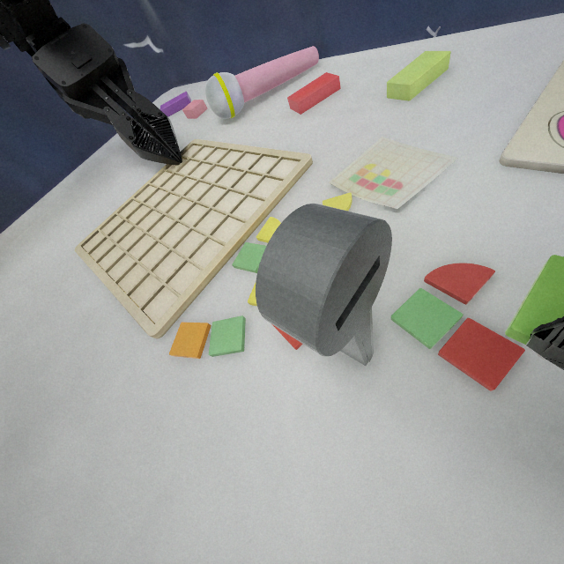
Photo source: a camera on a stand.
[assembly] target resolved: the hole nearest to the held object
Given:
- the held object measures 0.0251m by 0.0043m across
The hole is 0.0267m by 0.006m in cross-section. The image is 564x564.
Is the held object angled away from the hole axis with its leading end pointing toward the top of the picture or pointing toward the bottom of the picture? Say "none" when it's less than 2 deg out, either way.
up
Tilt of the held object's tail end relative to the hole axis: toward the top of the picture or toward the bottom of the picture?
down
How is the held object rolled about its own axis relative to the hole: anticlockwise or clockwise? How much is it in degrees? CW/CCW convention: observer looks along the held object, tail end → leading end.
clockwise, 3 deg
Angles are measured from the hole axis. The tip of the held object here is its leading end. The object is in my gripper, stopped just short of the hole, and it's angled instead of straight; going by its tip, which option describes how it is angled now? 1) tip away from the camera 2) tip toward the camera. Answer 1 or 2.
1
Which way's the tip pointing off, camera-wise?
Away from the camera.
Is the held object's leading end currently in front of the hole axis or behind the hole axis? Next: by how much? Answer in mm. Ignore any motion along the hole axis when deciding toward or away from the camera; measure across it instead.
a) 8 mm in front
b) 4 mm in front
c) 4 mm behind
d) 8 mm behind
d
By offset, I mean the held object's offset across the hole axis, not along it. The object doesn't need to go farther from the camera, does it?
No, it doesn't.
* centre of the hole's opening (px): (359, 292)
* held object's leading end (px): (528, 293)
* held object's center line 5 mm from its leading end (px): (555, 302)
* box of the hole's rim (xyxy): [335, 254, 379, 331]
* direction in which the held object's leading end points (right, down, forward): [-0.68, -0.43, 0.59]
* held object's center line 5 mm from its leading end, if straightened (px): (555, 301)
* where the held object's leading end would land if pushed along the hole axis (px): (385, 249)
